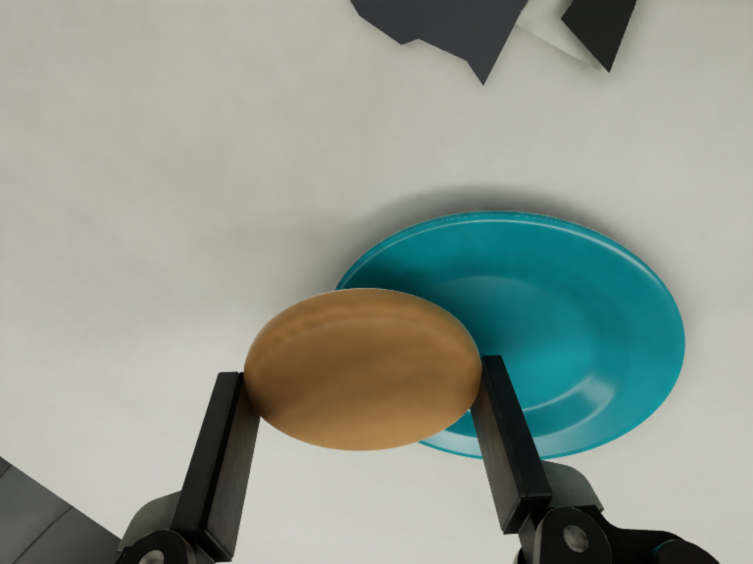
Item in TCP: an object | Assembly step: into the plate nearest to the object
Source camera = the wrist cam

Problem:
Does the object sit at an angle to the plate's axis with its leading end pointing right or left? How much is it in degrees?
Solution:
left, 15°

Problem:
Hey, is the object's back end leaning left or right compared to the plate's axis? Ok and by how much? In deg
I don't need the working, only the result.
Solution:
right, 15°

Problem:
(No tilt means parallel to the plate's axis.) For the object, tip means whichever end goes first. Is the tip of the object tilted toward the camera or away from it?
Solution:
toward

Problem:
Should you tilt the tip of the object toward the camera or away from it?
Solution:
away

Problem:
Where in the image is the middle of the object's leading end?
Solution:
[364, 367]

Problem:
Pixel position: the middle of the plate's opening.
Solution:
[484, 367]

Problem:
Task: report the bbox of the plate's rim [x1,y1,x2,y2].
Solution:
[341, 233, 665, 453]

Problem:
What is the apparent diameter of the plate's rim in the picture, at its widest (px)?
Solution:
326 px

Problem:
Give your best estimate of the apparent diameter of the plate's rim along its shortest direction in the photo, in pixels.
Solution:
219 px

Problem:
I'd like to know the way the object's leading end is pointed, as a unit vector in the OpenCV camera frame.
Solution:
[-0.03, -0.63, 0.77]

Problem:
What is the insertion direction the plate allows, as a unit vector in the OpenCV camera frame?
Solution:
[0.22, -0.57, 0.79]

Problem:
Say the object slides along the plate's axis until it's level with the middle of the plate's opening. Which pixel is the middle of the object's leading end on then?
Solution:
[371, 344]

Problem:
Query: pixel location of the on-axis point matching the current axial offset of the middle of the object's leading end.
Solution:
[484, 393]

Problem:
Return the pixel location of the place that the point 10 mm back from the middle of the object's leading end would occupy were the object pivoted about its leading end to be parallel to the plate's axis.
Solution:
[354, 394]
